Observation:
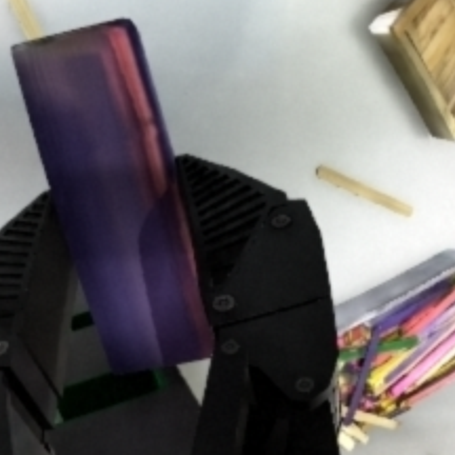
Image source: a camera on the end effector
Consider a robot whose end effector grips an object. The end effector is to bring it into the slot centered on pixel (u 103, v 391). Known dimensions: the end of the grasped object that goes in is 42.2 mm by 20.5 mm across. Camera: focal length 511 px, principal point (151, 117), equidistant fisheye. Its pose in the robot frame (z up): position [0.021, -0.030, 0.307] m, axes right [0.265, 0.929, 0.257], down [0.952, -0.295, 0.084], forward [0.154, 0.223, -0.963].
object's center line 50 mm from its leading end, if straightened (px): (132, 237)
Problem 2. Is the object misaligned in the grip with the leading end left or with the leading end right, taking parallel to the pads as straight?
left
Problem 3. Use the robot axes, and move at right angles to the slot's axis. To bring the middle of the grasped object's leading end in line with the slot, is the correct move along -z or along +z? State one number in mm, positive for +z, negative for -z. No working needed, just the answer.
-4.0
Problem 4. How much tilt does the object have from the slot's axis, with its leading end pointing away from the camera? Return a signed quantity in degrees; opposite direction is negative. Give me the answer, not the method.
5
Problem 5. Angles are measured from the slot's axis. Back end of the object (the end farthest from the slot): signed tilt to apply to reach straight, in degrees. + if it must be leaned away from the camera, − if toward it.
5°
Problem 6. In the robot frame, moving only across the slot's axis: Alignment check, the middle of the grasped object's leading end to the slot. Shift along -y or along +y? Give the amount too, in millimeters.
-y, 28.7 mm
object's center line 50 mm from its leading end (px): (135, 241)
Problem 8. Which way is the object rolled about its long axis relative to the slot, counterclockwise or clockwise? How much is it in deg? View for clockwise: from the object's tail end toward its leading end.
clockwise, 16°
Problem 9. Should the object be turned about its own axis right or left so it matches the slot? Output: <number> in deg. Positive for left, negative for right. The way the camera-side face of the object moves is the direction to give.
-16
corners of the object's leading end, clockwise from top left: (117, 346), (220, 325), (227, 357), (115, 378)
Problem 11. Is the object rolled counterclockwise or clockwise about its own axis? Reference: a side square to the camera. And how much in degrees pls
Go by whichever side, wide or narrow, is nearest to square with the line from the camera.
clockwise, 9°
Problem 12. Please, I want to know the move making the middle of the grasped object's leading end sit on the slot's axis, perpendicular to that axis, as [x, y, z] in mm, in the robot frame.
[0.0, -28.7, -4.0]
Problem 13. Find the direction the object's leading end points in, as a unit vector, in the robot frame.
[1.00, 0.00, -0.09]
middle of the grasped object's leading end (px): (169, 352)
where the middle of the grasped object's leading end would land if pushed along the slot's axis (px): (175, 371)
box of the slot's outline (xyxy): [49, 358, 163, 424]
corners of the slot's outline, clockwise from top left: (49, 392), (149, 358), (163, 387), (54, 424)
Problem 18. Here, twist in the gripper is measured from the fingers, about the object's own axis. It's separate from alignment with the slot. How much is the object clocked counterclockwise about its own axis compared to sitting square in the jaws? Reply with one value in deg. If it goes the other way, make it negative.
0
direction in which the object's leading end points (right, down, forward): [0.24, 0.94, 0.24]
